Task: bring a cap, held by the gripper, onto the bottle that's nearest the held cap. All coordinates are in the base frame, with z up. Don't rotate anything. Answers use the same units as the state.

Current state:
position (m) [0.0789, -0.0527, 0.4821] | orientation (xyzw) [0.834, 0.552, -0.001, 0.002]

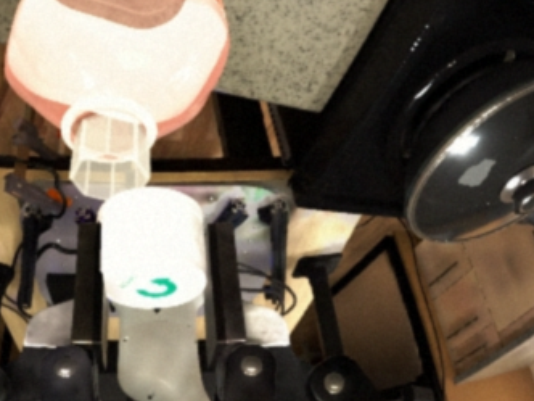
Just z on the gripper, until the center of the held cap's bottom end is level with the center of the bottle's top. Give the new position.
[0.0789, -0.0527, 0.4677]
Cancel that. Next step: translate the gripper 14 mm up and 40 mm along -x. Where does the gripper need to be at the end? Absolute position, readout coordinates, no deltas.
[0.0389, -0.0527, 0.4961]
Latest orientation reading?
[0.834, 0.552, -0.001, 0.002]
